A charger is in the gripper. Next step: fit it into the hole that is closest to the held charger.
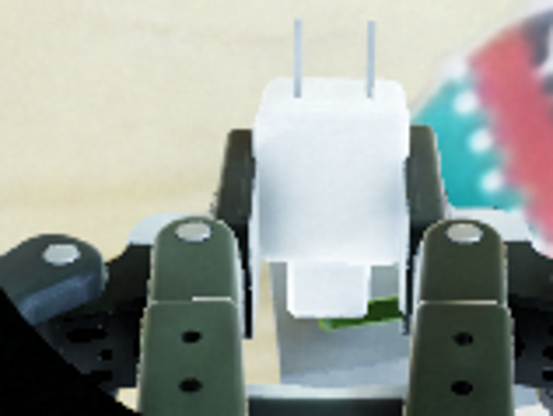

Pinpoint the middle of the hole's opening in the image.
[364, 313]

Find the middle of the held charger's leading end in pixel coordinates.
[327, 310]

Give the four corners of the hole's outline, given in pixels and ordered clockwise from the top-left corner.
[322, 308], [401, 296], [408, 317], [326, 329]

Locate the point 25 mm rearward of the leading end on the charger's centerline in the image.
[331, 188]

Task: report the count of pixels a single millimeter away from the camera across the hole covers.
2.3

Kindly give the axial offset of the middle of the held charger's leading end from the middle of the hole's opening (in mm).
4.7

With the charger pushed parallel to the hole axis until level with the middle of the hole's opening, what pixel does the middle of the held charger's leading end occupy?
[329, 331]

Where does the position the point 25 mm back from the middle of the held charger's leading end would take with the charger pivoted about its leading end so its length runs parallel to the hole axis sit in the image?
[312, 189]

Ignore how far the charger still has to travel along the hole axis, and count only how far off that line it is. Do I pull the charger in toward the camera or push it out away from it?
Push it out away from the camera, 6.0 mm.

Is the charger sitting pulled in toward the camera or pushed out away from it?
Pulled in toward the camera, 6.0 mm.

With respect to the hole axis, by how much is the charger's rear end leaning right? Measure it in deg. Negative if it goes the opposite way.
8

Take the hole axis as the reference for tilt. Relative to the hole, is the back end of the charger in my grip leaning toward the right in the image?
Yes

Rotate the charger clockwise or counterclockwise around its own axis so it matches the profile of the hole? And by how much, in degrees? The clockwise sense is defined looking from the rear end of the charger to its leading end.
7° counterclockwise
